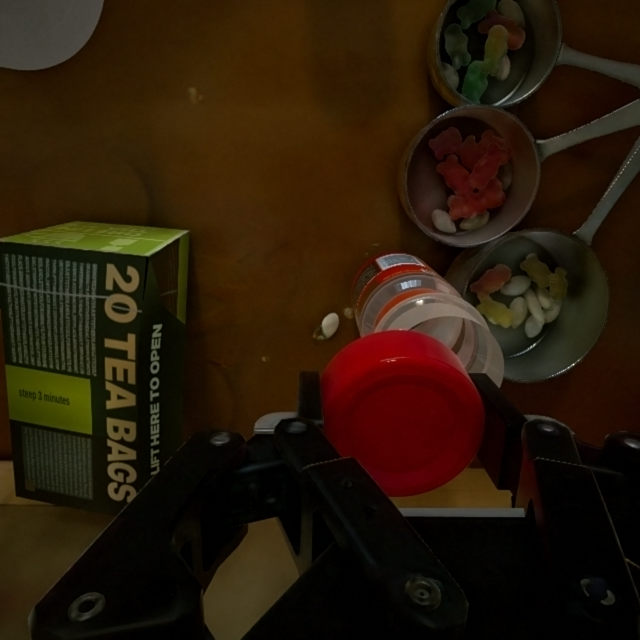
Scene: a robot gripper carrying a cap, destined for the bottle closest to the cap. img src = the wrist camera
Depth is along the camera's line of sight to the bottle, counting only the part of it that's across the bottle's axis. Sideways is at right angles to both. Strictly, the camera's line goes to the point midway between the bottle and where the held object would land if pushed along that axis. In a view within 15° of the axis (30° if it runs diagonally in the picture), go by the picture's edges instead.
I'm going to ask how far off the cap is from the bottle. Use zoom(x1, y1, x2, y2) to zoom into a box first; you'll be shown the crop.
zoom(220, 210, 600, 590)
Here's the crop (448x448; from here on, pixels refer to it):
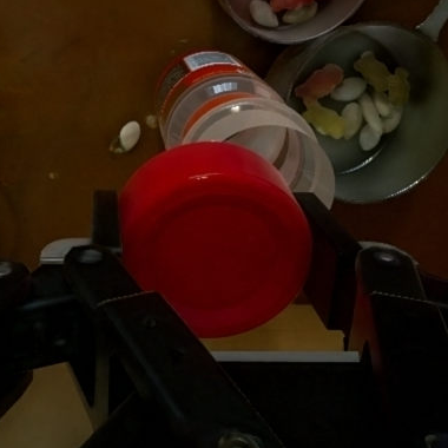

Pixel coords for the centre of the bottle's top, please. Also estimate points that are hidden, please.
[250, 171]

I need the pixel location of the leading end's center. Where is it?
[203, 223]

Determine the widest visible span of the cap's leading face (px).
181 px

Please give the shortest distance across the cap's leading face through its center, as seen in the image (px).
154 px

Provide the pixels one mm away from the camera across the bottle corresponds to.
2.6

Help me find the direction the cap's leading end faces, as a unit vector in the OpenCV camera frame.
[-0.01, -0.37, 0.93]

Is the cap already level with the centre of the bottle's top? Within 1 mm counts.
no

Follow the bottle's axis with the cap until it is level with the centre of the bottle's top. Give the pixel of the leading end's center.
[188, 177]

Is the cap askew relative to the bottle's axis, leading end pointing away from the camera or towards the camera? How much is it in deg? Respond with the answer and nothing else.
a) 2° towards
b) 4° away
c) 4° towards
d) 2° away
c

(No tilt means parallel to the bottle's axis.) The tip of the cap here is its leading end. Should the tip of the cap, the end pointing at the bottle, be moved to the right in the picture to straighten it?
No
